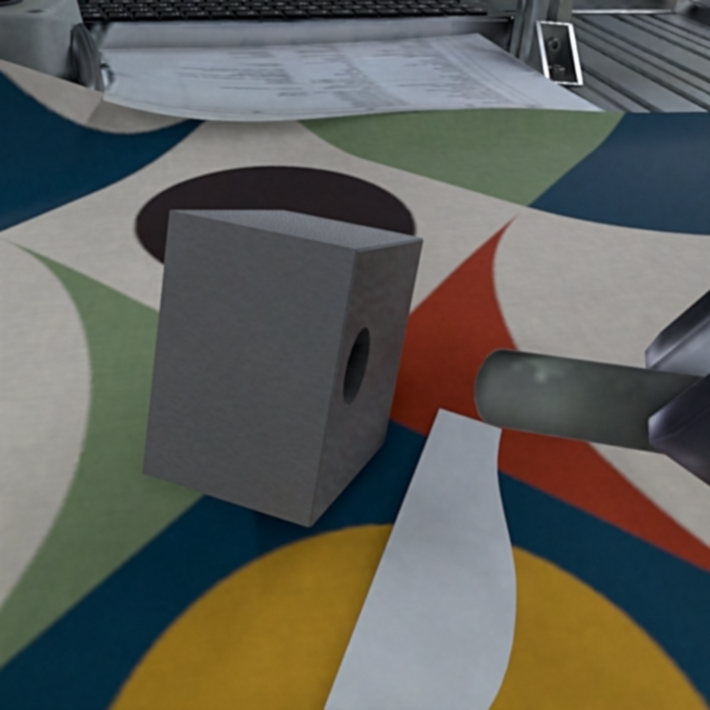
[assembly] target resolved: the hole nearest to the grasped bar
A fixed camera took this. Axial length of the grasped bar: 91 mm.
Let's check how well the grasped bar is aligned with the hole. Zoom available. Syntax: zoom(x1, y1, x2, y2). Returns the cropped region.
zoom(270, 170, 710, 610)
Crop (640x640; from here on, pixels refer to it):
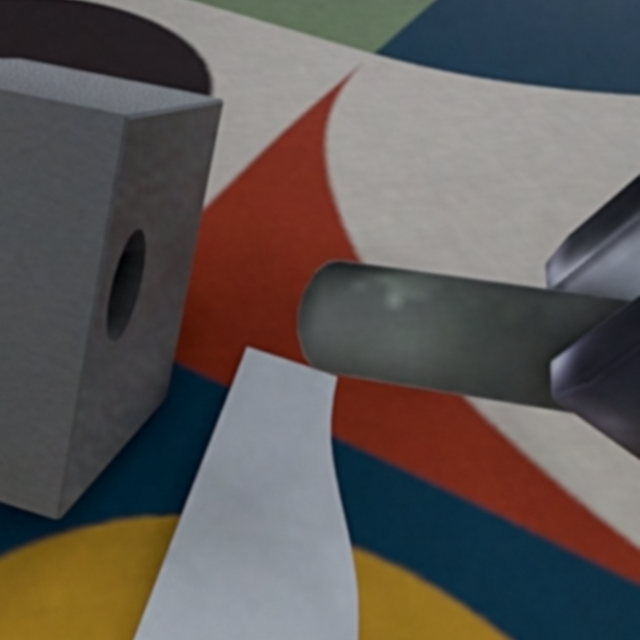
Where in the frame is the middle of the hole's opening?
[126, 285]
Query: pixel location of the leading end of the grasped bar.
[298, 311]
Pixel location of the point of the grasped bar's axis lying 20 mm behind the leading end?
[444, 333]
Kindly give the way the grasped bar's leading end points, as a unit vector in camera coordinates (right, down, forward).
[-0.95, -0.14, 0.26]
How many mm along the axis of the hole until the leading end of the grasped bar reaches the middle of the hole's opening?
24.9 mm
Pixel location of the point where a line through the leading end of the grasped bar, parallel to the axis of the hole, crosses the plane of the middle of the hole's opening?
[133, 270]
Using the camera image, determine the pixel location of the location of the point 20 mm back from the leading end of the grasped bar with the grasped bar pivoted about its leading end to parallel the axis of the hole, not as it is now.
[442, 347]
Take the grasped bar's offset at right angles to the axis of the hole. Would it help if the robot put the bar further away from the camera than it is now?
No
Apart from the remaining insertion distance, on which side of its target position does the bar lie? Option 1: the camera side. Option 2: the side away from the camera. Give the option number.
2
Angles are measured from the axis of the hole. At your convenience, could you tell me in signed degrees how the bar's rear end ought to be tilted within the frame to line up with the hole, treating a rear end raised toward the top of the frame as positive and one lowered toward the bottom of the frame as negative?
-5.4°
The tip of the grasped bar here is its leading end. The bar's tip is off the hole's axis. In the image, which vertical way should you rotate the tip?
Up
